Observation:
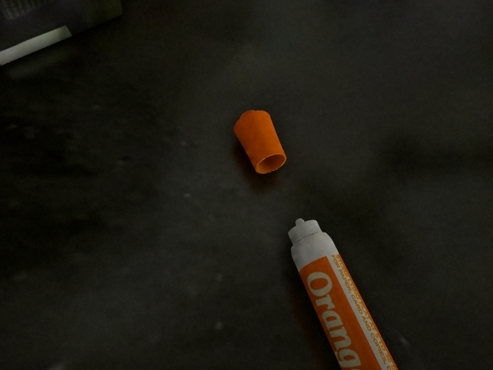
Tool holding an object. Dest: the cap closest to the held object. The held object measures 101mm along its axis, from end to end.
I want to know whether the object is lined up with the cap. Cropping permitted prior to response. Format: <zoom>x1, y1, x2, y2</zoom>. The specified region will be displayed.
<zoom>180, 80, 430, 330</zoom>
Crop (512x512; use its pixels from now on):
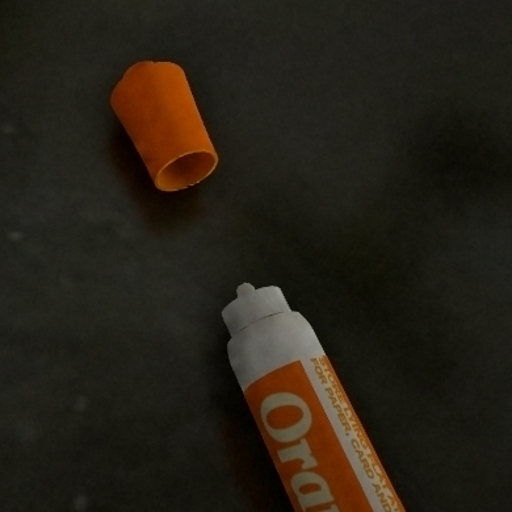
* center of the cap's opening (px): (186, 171)
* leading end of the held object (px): (242, 284)
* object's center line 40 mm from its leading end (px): (336, 483)
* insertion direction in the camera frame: [-0.35, -0.82, 0.45]
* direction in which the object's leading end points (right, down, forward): [-0.35, -0.82, 0.46]
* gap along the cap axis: 29.4 mm
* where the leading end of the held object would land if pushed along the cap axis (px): (185, 165)

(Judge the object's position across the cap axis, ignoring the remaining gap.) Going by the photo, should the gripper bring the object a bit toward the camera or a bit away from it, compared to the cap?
A bit away from the camera, 2.5 mm.

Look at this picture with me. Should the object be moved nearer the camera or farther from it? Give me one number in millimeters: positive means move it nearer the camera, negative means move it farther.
-2.5 mm
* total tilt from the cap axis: 1°
